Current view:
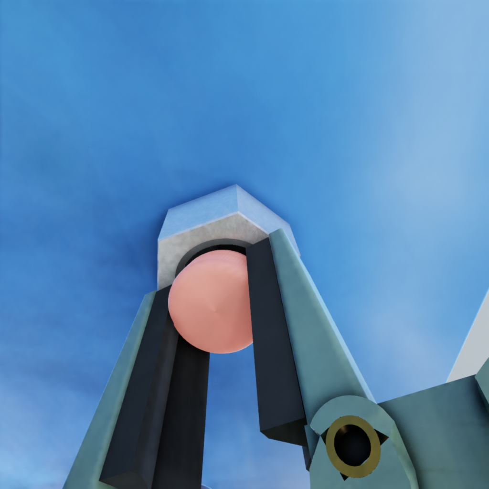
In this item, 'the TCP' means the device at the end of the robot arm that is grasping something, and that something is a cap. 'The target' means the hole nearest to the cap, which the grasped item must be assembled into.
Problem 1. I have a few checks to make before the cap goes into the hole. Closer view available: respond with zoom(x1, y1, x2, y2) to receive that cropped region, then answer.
zoom(170, 200, 360, 390)
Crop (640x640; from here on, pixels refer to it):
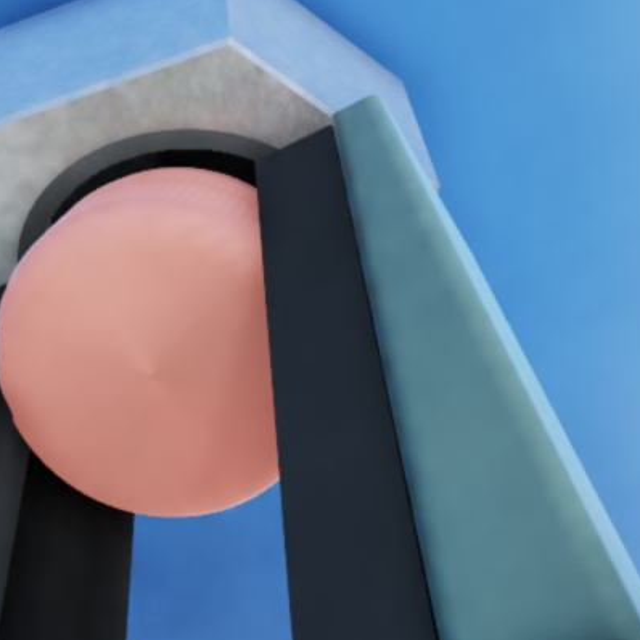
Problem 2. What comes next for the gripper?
Swing the cap's back end 11.2 degrees right and 19.9 degrees farther from the camera, pivoting on its leading end. Shift the cap 2 mm farther from the camera. Then guide it straight in.
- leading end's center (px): [188, 304]
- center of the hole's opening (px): [188, 270]
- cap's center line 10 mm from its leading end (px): [165, 349]
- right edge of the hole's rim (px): [334, 269]
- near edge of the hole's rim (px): [188, 148]
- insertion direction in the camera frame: [-0.05, -0.56, 0.83]
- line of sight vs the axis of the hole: 40.9 degrees
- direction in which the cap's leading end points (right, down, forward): [0.13, -0.24, 0.96]
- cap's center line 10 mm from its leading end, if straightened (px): [188, 383]
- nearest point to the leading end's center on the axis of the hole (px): [188, 320]
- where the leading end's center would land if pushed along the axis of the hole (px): [188, 254]
